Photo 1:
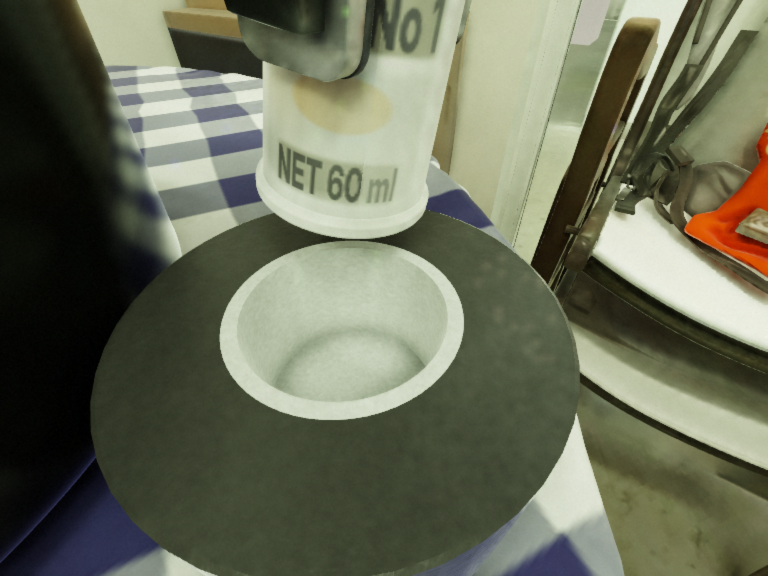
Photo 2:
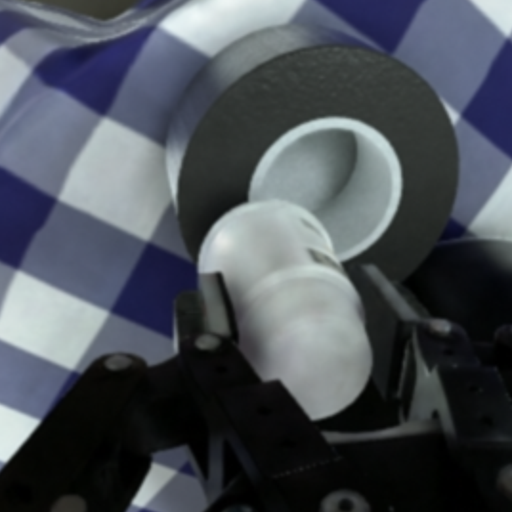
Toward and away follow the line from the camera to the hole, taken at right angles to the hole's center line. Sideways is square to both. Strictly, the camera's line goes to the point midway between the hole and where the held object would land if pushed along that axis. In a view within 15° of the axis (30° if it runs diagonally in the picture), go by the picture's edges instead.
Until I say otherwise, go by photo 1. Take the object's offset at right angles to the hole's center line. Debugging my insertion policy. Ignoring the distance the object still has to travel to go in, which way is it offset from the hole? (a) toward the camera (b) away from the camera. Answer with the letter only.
b
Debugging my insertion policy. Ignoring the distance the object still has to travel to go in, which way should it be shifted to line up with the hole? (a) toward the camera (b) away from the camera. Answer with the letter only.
a
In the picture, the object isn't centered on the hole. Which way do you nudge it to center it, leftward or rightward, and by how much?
Leftward, 3 mm
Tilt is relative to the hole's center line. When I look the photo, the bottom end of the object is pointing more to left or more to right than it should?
left
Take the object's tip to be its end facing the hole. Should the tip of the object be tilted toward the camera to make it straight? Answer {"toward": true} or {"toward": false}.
{"toward": true}
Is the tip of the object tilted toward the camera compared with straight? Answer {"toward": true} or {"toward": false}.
{"toward": false}
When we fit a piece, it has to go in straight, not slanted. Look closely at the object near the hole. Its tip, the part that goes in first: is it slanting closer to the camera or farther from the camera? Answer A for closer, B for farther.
B
